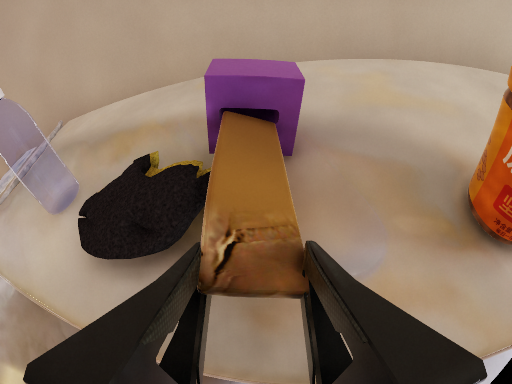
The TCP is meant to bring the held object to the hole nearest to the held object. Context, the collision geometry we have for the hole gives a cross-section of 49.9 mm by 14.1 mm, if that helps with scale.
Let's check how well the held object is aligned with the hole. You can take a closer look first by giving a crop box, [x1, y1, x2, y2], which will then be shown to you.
[130, 60, 380, 310]
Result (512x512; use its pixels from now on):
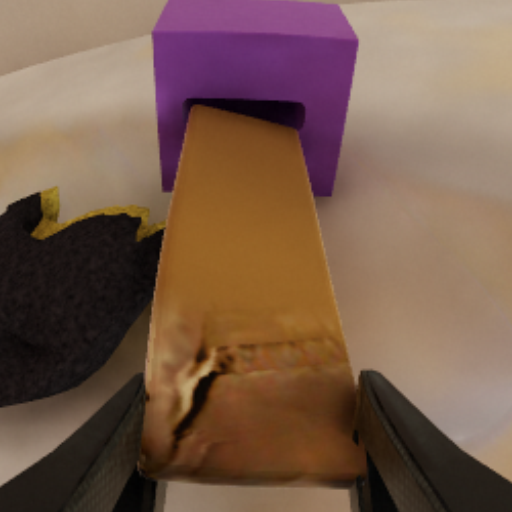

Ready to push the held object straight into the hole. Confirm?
Not yet. Swing the held object's back end 4° further from the camera, pivoting on its leading end. Turn it 14° anticlockwise, as seen from its back end. Move the held object 3 mm nearer to the camera. Then guide it straight in.

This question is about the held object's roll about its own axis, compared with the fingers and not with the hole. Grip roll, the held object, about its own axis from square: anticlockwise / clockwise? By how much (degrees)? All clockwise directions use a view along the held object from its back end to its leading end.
17° clockwise

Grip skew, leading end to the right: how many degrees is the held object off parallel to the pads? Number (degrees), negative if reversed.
-2
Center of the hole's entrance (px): [243, 114]
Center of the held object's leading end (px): [243, 123]
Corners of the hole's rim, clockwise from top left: [181, 97], [306, 101], [303, 131], [182, 127]
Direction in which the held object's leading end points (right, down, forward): [-0.04, -0.67, 0.74]
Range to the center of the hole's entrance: 20.5 cm
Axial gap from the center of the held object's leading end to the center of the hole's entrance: 2 mm
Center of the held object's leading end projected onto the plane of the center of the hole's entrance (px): [243, 120]
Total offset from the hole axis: 3 mm
